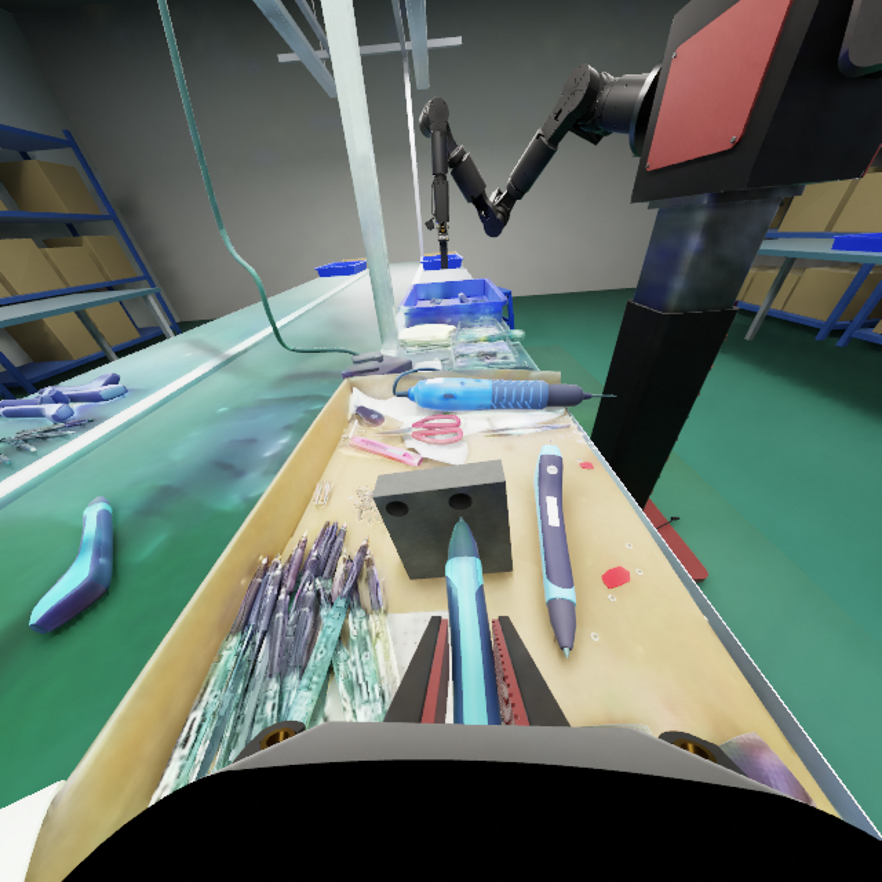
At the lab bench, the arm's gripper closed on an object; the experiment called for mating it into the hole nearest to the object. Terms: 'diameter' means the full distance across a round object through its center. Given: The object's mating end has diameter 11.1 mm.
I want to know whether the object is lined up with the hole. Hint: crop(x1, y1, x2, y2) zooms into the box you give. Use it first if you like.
crop(380, 460, 520, 600)
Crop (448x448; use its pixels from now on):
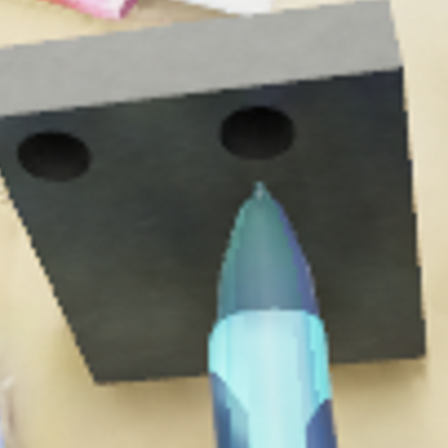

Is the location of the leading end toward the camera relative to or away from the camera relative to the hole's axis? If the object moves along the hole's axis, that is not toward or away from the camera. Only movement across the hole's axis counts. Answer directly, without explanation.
Away
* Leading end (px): [259, 183]
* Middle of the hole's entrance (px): [257, 133]
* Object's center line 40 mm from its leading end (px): [267, 390]
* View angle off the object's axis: 54 degrees
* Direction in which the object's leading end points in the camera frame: [0.02, -0.64, 0.77]
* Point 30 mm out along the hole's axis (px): [263, 269]
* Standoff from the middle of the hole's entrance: 3.8 mm
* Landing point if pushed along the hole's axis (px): [259, 168]
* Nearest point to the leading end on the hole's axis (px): [258, 148]
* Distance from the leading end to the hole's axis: 9.9 mm
